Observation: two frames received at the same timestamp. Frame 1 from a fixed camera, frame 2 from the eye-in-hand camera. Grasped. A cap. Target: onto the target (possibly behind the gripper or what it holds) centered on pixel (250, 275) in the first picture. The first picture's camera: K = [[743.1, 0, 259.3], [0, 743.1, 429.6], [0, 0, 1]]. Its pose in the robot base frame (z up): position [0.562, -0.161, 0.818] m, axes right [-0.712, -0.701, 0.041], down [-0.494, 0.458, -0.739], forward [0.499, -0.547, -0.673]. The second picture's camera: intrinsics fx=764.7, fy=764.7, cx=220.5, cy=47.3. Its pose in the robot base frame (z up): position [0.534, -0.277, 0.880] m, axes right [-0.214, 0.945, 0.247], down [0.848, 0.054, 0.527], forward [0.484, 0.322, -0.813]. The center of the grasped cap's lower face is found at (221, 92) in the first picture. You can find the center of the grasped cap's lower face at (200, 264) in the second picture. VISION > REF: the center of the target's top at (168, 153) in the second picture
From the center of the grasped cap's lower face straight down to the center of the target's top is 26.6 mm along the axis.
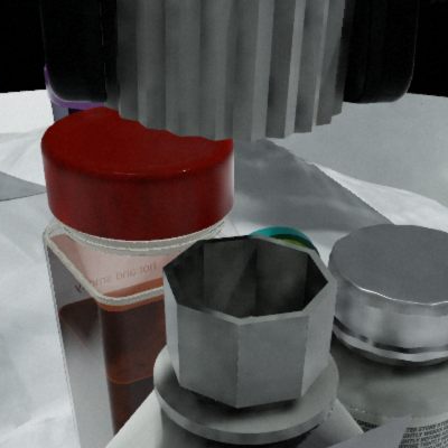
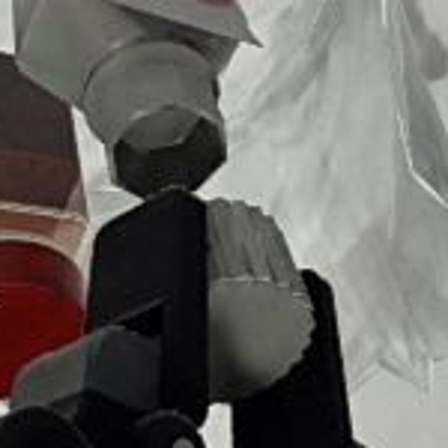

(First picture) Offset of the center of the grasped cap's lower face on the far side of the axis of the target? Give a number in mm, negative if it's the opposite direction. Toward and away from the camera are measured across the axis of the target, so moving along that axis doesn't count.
+2.2

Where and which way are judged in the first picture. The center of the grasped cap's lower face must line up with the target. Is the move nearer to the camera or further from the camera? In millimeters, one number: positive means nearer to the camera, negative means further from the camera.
+2.2

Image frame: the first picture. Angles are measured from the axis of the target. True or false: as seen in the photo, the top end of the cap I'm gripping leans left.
False

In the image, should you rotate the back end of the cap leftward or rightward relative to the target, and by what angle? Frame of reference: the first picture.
Leftward, 1.7°

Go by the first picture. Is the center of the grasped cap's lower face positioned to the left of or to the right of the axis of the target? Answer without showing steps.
left

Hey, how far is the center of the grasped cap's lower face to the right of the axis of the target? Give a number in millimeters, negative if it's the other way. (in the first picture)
-4.8

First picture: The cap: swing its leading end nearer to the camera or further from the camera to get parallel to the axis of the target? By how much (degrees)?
nearer, 0.4°
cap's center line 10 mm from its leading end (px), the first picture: (223, 9)
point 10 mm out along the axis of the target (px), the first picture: (252, 216)
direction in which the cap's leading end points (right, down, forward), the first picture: [-0.07, 0.73, 0.68]
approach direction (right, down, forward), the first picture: [-0.04, 0.74, 0.67]
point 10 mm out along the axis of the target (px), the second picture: (177, 185)
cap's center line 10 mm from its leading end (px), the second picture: (212, 306)
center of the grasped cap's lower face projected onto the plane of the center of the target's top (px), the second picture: (172, 171)
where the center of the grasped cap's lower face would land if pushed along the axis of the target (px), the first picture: (220, 267)
